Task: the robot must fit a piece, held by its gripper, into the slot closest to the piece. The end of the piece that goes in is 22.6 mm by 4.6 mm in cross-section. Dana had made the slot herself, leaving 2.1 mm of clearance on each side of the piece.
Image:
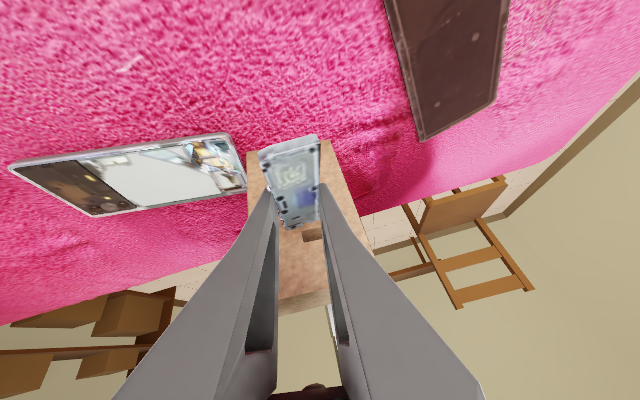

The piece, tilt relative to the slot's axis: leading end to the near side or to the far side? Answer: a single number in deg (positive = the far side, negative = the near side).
6
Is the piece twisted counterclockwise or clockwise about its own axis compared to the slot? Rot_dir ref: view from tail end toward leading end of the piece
Counterclockwise
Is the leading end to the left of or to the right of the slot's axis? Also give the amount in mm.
11.0 mm left
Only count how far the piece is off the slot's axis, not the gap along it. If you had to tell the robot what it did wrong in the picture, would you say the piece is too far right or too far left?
I'd say it's too far left.
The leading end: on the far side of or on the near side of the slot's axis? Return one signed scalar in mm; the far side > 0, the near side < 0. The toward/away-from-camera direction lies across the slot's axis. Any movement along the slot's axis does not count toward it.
-0.8
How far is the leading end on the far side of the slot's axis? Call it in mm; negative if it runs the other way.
-0.8
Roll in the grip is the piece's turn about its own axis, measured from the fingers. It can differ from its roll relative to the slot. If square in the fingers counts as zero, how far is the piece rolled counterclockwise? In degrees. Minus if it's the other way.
15
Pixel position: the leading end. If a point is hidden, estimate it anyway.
(301, 223)
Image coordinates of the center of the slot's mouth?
(320, 233)
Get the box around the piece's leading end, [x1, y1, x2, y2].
[286, 215, 317, 231]
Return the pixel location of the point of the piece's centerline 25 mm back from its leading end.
(298, 203)
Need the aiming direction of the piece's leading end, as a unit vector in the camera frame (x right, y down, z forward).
[0.00, 0.49, 0.87]
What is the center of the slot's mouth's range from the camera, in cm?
14.5 cm
